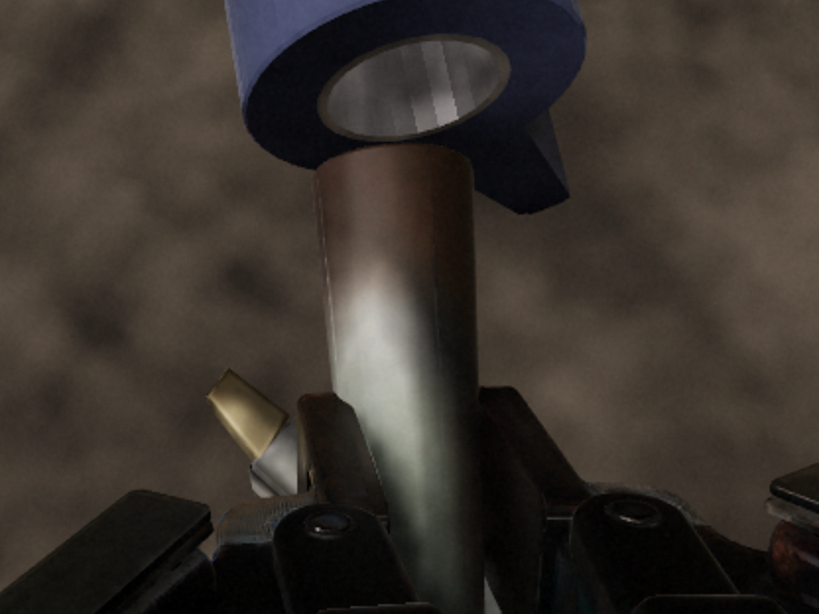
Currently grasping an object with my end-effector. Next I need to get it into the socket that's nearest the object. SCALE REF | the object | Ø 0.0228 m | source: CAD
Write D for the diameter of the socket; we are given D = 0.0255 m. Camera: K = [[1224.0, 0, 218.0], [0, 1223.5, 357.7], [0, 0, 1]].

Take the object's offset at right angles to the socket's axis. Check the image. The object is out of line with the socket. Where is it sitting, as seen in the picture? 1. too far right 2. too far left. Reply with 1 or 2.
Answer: 2
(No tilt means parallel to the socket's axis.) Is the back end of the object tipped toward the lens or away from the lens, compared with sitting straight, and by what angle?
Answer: Away from the lens, 5°
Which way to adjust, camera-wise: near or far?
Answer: Far.
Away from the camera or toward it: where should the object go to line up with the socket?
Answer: Away from it
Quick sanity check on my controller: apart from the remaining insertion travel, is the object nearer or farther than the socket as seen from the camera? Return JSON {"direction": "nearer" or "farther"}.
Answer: {"direction": "nearer"}
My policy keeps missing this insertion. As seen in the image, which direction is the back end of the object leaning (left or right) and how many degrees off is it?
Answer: Left, 7 degrees
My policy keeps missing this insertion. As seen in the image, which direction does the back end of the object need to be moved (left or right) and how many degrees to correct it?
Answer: Right, 7 degrees
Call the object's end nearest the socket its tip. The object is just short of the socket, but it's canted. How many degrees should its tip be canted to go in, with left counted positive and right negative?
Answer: +7°
